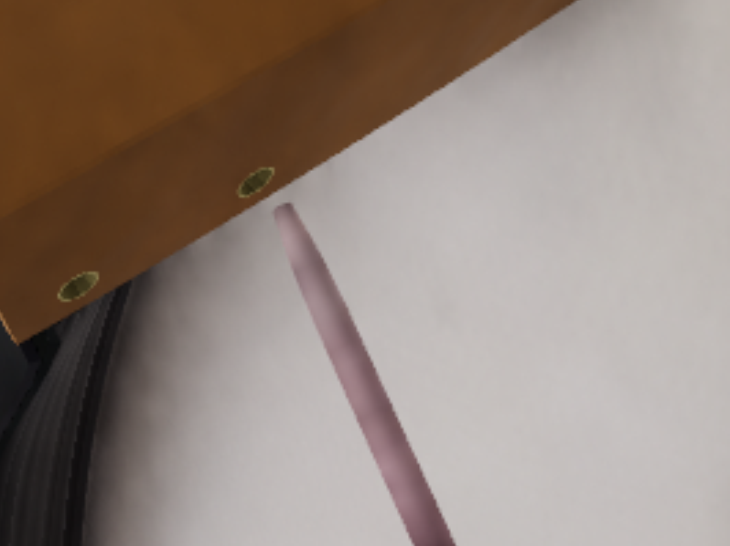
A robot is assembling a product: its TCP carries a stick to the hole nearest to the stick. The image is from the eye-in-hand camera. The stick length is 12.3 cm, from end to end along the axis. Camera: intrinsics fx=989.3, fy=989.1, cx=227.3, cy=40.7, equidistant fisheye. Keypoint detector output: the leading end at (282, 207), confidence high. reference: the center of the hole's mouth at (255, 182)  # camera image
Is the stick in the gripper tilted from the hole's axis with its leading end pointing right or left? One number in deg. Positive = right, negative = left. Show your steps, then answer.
Leading end at (282, 207)
30 mm back along its center line: (383, 432)
If it were straight, that would be at (437, 396)
The difference has a component of 65.3 px left
At about 8.85 px/mm, that's 65.3 / 8.85 = 7.4 mm
Its rear end leans asin(7.4 / 30) = 14° that way, so its leading end points right
Answer: 14
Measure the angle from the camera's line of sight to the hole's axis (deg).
66 degrees
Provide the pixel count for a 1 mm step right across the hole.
8.0
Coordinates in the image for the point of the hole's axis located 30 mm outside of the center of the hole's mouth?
(406, 367)
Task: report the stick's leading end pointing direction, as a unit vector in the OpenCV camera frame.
[-0.37, -0.81, 0.46]
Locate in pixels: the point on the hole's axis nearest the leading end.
(278, 211)
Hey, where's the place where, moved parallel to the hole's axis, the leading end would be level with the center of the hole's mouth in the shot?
(258, 178)
